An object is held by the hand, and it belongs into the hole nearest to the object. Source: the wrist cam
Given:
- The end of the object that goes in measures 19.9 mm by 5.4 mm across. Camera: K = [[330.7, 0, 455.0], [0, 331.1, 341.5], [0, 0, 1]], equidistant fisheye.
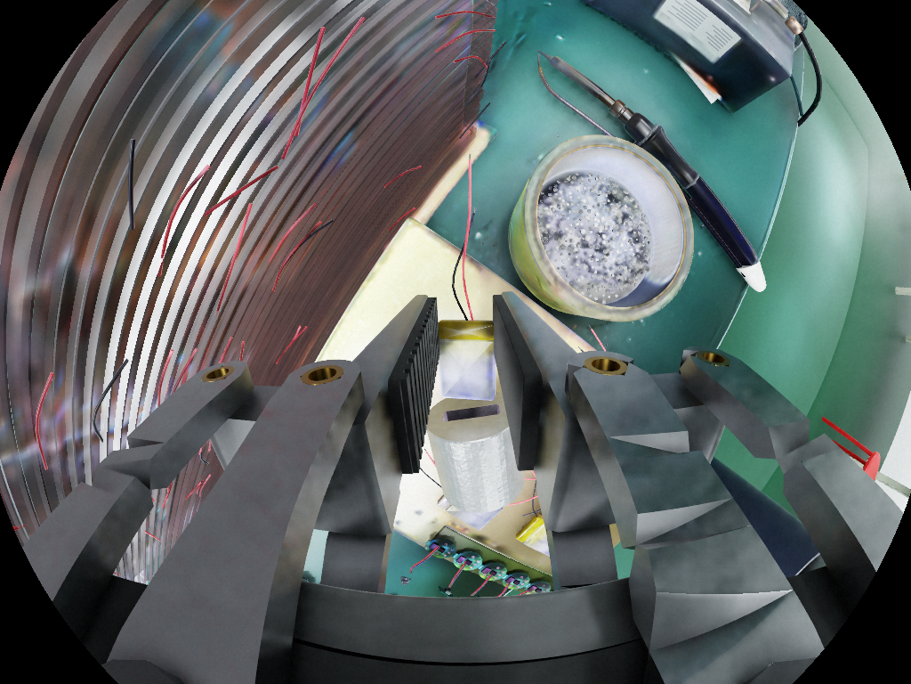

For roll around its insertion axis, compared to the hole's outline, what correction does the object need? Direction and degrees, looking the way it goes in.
Counterclockwise 11°

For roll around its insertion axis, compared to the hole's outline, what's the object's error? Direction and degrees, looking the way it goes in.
Clockwise 11°

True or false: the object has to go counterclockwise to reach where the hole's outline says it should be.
True.

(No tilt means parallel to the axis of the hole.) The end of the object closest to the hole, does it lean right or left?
It leans left.

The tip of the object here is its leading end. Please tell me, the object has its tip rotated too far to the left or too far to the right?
Too far to the left.

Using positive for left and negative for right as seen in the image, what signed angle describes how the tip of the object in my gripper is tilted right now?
7°

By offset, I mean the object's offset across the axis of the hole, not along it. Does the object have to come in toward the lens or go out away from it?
out

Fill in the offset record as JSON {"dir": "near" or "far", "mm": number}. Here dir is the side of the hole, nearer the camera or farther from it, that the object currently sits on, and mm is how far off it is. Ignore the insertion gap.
{"dir": "near", "mm": 1.5}

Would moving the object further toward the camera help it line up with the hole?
No
